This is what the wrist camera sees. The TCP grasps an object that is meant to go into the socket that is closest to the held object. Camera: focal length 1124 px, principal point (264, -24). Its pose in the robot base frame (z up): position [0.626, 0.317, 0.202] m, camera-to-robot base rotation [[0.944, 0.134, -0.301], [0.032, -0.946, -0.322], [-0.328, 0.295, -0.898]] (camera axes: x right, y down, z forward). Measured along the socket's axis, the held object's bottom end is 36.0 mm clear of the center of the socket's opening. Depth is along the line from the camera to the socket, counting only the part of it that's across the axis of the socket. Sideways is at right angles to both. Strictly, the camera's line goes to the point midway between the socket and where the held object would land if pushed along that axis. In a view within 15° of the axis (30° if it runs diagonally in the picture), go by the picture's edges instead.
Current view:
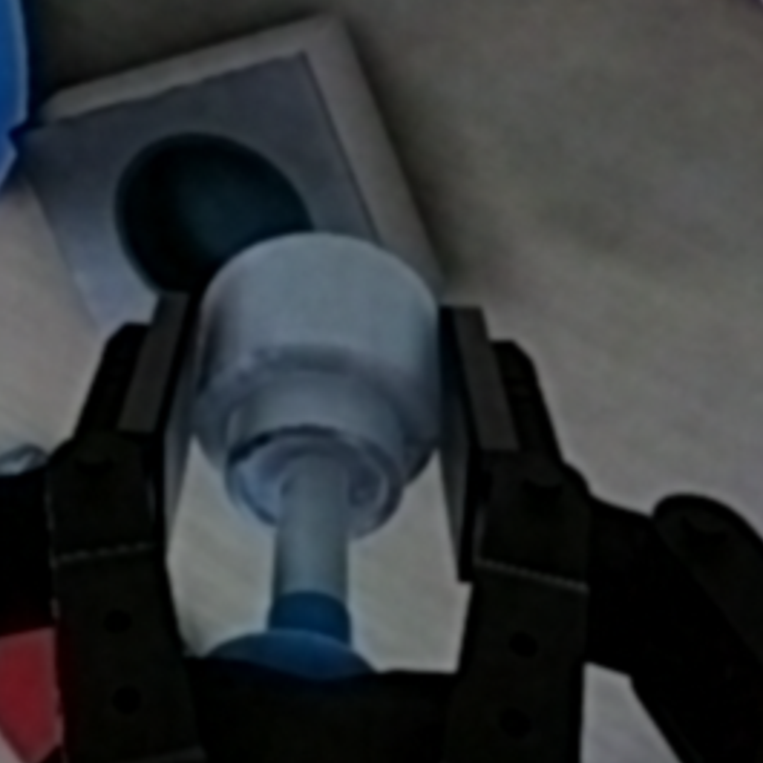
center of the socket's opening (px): (212, 232)
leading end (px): (318, 324)
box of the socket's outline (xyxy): [123, 142, 305, 318]
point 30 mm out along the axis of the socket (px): (152, 312)
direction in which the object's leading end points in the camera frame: [0.06, -0.46, 0.89]
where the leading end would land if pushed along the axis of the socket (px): (370, 221)
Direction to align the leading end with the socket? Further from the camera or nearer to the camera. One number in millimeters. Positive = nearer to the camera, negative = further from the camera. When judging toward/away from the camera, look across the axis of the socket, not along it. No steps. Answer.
-23.7
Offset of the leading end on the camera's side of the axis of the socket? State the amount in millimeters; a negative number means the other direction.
23.7
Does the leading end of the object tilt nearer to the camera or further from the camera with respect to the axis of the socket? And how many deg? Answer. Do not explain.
1° nearer
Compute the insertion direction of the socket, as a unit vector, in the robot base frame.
[0.00, 0.00, -1.00]
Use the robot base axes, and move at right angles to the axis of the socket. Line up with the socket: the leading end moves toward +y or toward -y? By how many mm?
10.4 mm -y
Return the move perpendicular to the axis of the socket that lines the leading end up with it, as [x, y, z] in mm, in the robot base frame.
[-33.6, -10.4, 0.0]
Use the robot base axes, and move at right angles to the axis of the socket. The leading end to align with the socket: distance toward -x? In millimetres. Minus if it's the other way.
33.6
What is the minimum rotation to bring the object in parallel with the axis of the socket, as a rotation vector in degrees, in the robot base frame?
[-9, -16, 0]
